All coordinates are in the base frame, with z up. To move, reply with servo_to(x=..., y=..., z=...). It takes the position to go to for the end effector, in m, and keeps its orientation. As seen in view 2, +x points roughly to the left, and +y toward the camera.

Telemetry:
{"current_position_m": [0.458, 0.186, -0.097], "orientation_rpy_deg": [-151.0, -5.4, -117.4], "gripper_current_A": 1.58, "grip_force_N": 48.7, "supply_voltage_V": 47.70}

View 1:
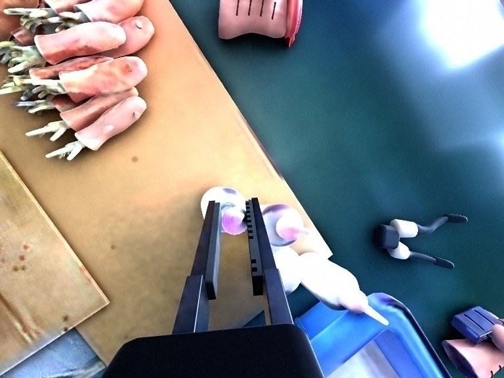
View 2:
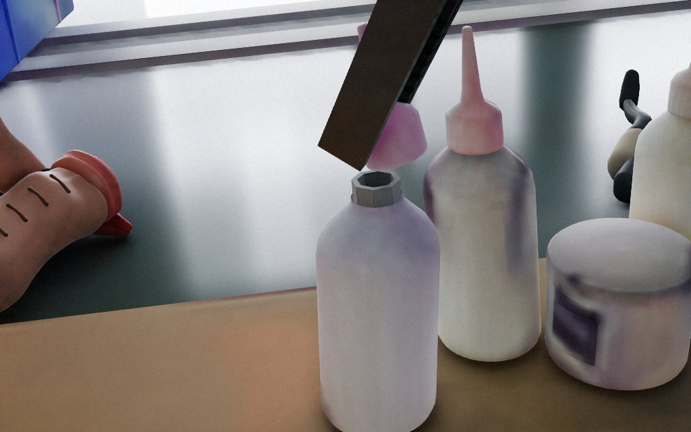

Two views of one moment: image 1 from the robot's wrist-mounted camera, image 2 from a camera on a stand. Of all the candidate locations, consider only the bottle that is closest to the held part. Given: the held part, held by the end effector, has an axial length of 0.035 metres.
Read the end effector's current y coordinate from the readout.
0.186 m

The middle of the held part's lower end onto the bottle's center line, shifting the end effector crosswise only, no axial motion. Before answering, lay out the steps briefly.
Now at [0.458, 0.186, -0.097]
Move by [0.006, 0.001, 0.000]
x: 0.458 + 0.006 = 0.464
y: 0.186 + 0.001 = 0.187
z: -0.097 + 0.000 = -0.097
So: servo_to(x=0.464, y=0.187, z=-0.097)
